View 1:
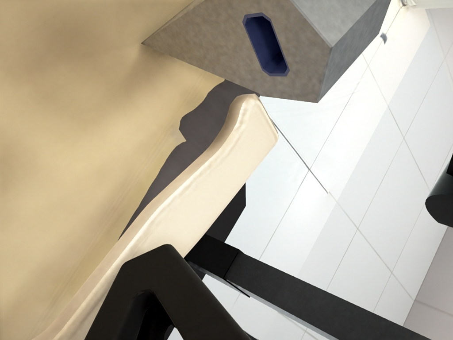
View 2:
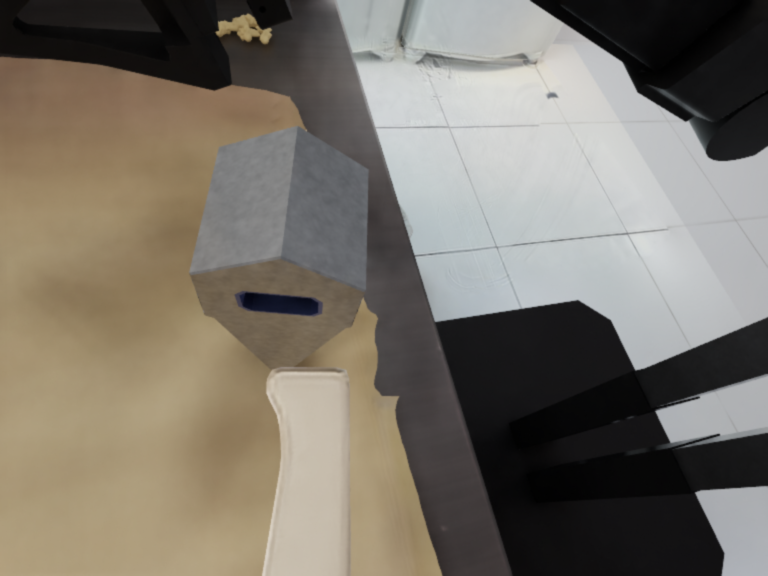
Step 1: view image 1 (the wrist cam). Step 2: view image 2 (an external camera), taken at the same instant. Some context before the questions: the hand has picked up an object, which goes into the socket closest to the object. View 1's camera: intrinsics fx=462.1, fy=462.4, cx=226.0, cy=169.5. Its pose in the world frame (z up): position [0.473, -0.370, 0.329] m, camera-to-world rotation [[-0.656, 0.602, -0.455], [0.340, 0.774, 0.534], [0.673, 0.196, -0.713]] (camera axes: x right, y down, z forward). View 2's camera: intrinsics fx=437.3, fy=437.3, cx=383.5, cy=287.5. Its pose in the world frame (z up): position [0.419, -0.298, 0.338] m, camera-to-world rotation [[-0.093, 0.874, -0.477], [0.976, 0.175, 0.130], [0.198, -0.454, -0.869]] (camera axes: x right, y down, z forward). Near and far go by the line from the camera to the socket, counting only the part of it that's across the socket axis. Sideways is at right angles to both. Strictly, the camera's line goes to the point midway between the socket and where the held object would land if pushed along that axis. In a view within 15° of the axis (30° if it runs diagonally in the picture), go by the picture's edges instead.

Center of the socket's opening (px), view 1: [266, 46]
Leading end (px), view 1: [262, 114]
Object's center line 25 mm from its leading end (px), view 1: [216, 166]
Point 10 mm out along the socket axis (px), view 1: [249, 62]
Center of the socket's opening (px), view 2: [280, 304]
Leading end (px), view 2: [310, 370]
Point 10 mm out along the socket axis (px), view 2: [276, 334]
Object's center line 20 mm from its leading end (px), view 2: [306, 450]
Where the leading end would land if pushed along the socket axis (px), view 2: [317, 289]
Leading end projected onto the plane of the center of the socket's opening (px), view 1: [302, 72]
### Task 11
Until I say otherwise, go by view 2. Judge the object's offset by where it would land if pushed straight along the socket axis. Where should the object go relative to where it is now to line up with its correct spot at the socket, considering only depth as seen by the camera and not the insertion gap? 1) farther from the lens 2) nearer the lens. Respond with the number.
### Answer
1
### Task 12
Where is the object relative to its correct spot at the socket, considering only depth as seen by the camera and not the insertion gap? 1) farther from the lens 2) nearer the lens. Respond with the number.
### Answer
2
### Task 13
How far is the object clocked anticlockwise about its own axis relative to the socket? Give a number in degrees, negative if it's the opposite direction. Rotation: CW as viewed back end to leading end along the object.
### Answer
5.0
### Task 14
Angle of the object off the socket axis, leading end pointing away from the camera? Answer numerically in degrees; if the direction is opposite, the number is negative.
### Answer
1.2
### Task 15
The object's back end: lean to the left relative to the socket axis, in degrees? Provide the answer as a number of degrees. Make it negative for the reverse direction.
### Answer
-1.5
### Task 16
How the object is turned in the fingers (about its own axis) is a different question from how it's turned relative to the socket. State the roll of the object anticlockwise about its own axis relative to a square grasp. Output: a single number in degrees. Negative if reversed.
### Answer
7.2
